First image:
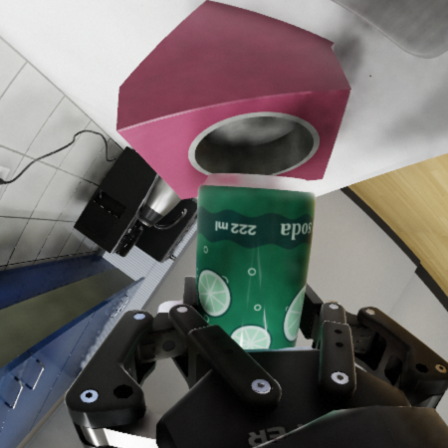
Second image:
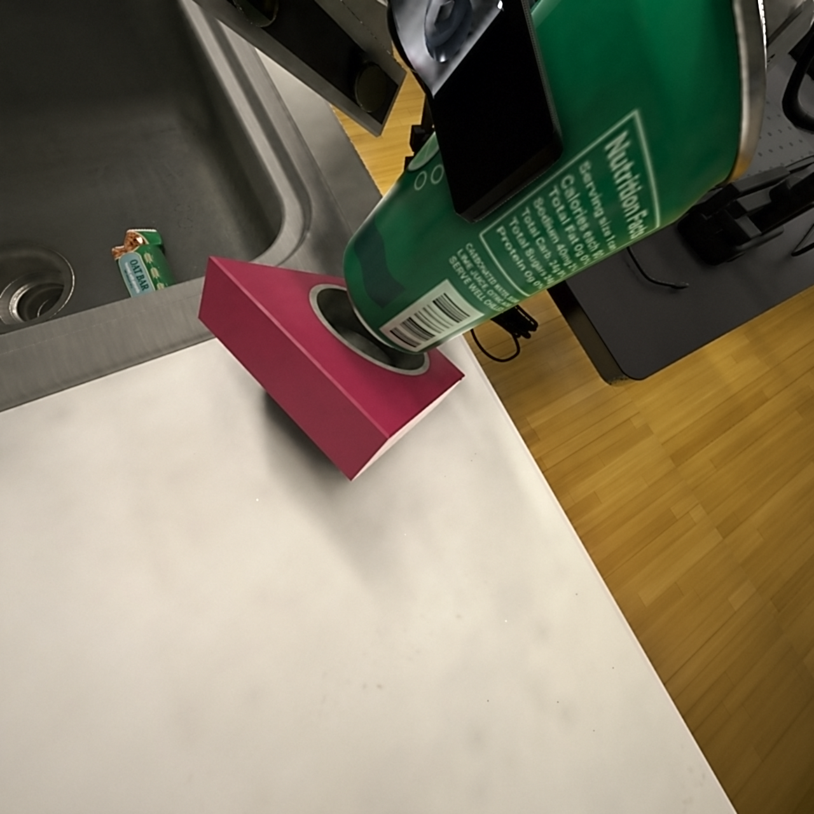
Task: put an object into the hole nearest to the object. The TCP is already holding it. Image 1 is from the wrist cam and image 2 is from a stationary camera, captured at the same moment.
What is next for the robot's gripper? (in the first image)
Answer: Swing the object's rear end 12 deg right and 23 deg towards the camera, pivoting on its leading end. Then push it straight in.
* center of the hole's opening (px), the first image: (254, 152)
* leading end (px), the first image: (257, 176)
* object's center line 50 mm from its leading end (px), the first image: (251, 272)
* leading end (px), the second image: (388, 302)
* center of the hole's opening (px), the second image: (375, 327)
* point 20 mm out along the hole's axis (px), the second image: (397, 293)
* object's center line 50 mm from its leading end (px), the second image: (479, 228)
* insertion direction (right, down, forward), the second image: [-0.56, 0.65, 0.52]
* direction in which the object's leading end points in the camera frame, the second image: [-0.68, 0.25, 0.69]
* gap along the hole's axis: 14.1 mm
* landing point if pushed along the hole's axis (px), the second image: (374, 326)
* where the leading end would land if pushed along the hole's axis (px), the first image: (253, 151)
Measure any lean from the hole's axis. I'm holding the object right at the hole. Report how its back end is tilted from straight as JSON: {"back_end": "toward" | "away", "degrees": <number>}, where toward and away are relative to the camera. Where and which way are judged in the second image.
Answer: {"back_end": "toward", "degrees": 21}
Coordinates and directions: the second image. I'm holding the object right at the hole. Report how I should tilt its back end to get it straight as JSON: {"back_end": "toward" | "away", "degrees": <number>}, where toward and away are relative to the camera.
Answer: {"back_end": "away", "degrees": 21}
